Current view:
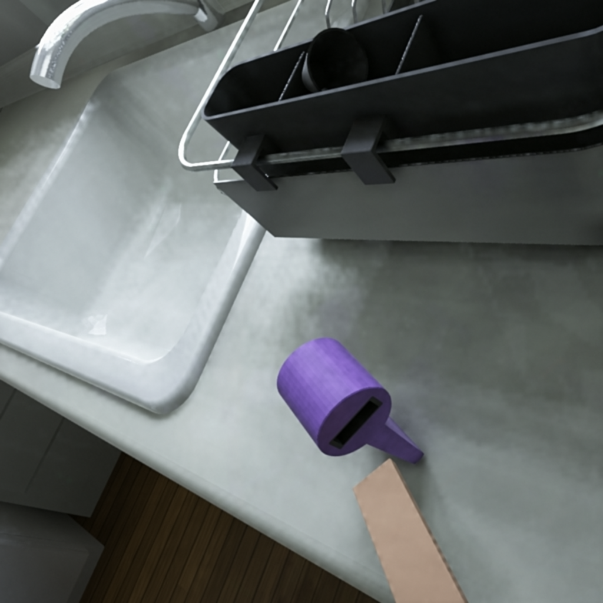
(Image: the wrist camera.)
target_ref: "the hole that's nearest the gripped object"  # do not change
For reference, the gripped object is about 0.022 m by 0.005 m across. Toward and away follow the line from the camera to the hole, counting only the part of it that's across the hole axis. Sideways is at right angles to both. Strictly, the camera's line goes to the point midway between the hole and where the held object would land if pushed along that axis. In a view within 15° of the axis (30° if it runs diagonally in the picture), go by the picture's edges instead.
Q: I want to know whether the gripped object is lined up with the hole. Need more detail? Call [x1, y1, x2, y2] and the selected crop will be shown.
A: [220, 293, 530, 603]
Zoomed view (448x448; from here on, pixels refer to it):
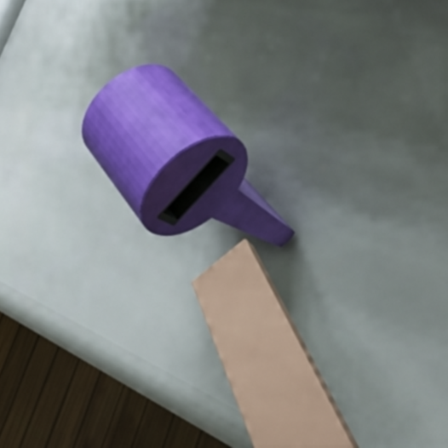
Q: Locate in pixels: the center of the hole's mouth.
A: x=196, y=187
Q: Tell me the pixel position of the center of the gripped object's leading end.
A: x=222, y=264
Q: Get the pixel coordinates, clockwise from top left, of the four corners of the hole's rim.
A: x=216, y=154, x=229, y=163, x=177, y=219, x=162, y=212
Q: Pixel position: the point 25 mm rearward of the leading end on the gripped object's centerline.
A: x=249, y=324
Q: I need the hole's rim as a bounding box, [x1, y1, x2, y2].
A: [162, 154, 229, 219]
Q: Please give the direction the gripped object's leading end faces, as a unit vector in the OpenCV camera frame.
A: [-0.17, -0.36, 0.92]
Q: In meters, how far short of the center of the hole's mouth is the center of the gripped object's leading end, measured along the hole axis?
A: 0.029 m
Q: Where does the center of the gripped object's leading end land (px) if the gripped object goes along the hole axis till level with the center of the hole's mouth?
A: x=171, y=200
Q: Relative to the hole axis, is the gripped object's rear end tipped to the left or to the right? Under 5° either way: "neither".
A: Left
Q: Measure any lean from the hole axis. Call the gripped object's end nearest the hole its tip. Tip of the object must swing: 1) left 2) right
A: 1
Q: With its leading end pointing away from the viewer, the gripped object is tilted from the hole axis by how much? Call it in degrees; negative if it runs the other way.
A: 20.8
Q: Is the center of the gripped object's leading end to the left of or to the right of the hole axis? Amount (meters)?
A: 0.009 m left
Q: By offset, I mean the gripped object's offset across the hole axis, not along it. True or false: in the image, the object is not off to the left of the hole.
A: False
